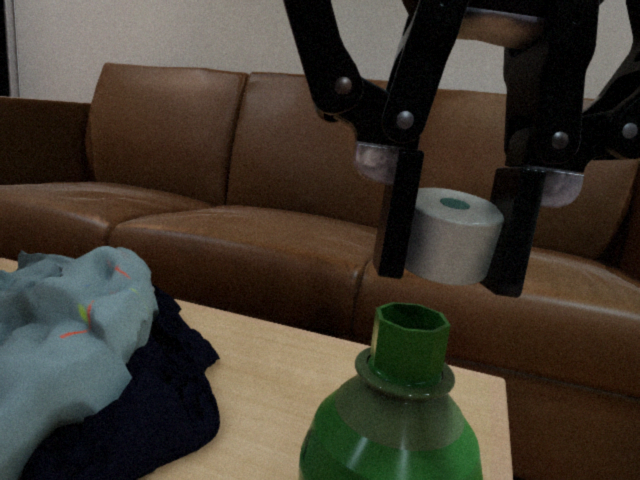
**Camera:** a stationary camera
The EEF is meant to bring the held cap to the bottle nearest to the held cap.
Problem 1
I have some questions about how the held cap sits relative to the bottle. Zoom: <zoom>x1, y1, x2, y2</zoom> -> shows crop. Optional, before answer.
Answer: <zoom>300, 130, 520, 350</zoom>
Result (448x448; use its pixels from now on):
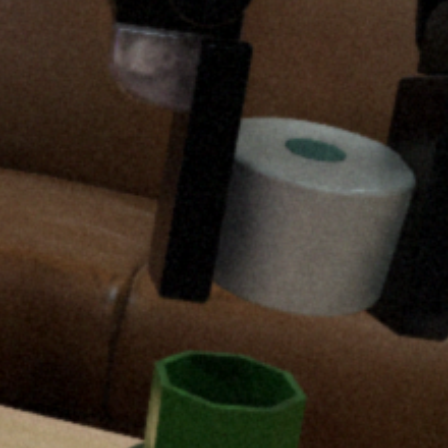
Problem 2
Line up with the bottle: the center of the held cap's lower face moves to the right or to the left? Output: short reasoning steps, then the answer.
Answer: Leading end at (283, 270), bottle at (228, 379)
Gap along the axis ≈ 18.7 mm
Pushed straight on, it lands at (265, 378)
Its miss has a component of 36.5 px to the right
Scale that way ≈ 6.31 px/mm
Offset = 36.5 / 6.31 = 5.8 mm
Answer: Left
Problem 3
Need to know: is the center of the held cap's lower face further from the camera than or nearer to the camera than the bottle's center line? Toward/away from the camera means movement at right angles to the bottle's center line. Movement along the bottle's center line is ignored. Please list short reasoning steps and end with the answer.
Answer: Leading end at (283, 270), bottle at (228, 379)
Gap along the axis ≈ 18.7 mm
Pushed straight on, it lands at (265, 378)
Its miss has a component of 7.2 px further from the camera
Scale that way ≈ 2.29 px/mm
Offset = 7.2 / 2.29 = 3.1 mm
Answer: Further
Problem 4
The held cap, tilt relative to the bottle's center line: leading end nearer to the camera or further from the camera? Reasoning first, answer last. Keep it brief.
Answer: If it were straight, the held cap would be seen about 75° from end-on
It's seen about 65° from end-on
Its top leans 75 - 65 = 10° nearer to the camera, so its leading end points further from the camera
Answer: Further
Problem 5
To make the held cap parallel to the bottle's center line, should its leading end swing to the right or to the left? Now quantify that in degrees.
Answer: 5 degrees right
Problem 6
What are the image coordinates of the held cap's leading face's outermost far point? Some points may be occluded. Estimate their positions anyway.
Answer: (289, 233)
